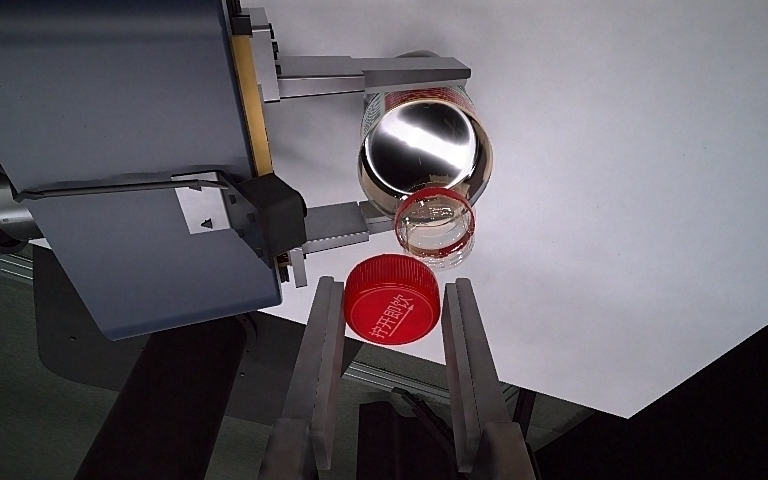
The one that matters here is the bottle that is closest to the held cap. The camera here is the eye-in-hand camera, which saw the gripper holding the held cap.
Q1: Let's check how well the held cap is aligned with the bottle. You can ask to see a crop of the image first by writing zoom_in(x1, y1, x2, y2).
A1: zoom_in(280, 130, 520, 370)
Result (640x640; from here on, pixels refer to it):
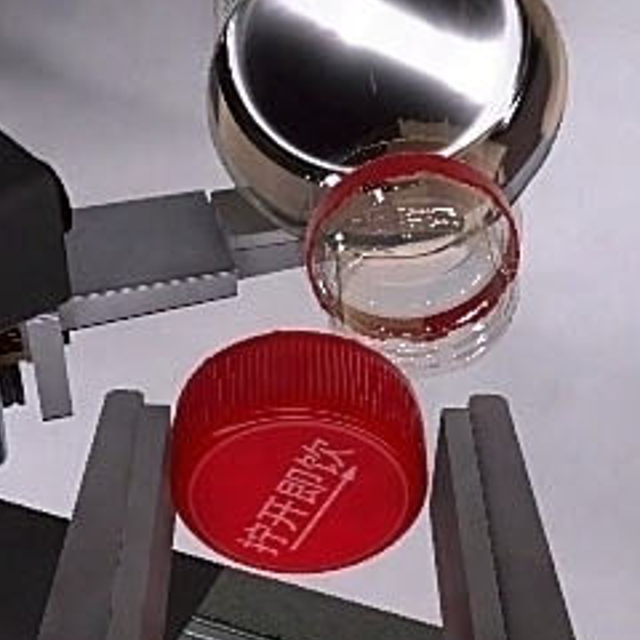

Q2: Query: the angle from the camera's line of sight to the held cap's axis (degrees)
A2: 45

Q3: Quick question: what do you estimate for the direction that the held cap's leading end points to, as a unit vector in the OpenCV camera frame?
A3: [0.01, -0.62, 0.79]

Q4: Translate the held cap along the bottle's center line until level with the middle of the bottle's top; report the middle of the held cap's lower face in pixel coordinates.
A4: [295, 321]

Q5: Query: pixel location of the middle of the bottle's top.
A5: [421, 310]

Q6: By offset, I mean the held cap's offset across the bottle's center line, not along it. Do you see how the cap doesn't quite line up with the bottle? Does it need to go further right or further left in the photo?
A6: It needs to go further right.

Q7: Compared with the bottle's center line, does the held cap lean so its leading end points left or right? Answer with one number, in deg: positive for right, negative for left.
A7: 1

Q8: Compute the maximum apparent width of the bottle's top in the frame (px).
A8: 188

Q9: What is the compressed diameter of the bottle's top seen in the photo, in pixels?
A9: 145

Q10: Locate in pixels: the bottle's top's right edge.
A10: [516, 301]

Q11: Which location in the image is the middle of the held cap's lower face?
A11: [298, 421]

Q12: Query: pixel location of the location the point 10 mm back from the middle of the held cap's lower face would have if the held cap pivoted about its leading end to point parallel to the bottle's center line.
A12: [299, 482]

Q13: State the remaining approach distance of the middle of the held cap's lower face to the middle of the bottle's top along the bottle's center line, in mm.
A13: 19.2 mm

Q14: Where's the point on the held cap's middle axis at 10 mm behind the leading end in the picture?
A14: [298, 483]

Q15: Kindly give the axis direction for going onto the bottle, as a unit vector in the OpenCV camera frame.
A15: [-0.01, -0.61, 0.79]
